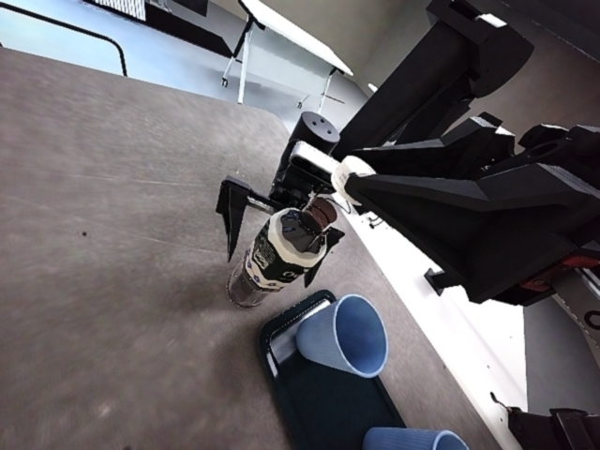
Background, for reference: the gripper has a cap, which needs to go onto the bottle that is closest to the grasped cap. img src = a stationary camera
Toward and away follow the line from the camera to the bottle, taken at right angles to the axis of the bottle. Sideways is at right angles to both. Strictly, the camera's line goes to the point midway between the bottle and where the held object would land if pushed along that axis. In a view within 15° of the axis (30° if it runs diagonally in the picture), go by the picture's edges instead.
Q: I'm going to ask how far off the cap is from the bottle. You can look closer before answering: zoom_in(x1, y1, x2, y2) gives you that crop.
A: zoom_in(270, 140, 370, 240)
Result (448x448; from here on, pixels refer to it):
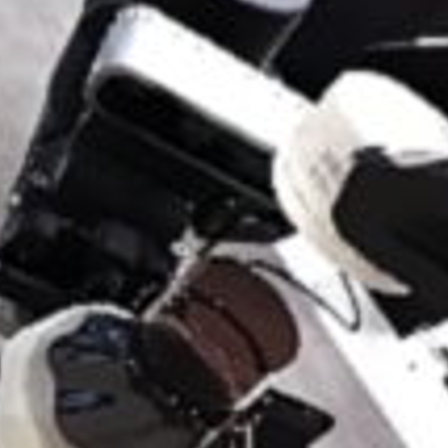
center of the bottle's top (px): x=244, y=311
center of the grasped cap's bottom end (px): x=351, y=216
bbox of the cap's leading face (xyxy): [271, 144, 427, 295]
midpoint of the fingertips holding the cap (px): x=341, y=137
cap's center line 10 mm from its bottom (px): x=397, y=169
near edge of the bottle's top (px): x=211, y=343
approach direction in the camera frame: [-0.49, 0.52, 0.70]
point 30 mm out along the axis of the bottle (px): x=362, y=192
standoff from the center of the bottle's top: 25 mm
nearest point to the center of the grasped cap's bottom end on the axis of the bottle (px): x=340, y=214
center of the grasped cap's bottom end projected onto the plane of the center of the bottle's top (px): x=254, y=311
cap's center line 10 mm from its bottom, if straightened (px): x=397, y=170
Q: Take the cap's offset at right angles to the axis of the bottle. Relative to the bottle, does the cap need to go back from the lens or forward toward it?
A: Forward toward the lens, 2 mm.
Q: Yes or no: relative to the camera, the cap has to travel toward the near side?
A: Yes
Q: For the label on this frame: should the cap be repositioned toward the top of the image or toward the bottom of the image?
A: Top
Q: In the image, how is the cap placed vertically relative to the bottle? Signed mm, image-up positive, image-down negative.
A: -1 mm
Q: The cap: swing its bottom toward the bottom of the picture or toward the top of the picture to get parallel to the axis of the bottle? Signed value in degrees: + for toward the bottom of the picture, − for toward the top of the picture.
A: -1
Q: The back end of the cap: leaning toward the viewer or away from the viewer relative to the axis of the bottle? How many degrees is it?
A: away, 1°
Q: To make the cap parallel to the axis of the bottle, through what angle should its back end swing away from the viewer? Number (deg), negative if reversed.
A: -1
